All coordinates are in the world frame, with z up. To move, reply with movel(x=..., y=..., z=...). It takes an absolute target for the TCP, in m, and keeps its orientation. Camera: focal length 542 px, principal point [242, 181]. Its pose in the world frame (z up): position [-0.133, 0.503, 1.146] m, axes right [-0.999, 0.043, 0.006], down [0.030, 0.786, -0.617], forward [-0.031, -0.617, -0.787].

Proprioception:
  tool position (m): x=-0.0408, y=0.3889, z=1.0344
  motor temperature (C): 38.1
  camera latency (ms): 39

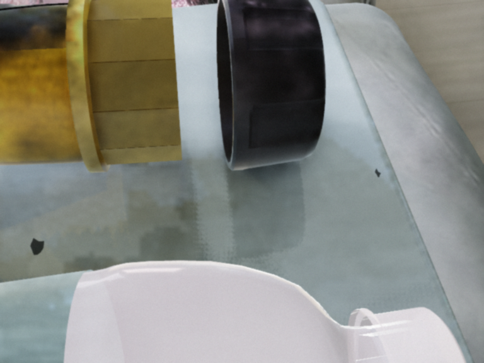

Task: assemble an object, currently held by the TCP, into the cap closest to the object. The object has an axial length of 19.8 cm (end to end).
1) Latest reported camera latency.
39 ms
